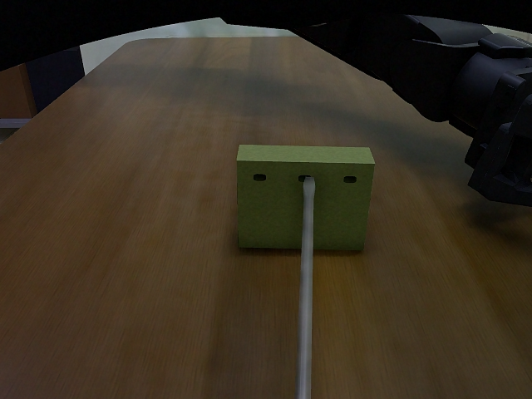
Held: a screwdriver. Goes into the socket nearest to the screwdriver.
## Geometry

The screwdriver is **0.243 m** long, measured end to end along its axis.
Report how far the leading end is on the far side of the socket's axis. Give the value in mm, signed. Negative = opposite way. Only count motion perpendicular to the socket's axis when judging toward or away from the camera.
-2.7
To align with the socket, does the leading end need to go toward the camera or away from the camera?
away
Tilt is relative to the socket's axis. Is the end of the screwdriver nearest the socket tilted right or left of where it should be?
right
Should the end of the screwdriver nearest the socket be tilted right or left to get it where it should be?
left
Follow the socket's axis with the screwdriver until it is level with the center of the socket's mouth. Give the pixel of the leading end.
x=309, y=173
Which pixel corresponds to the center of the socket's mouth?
x=304, y=178
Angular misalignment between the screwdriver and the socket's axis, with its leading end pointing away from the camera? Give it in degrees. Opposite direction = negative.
0
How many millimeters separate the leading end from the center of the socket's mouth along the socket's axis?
4.6 mm
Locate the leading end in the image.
x=309, y=177
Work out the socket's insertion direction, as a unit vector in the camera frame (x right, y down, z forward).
[0.03, -0.49, 0.87]
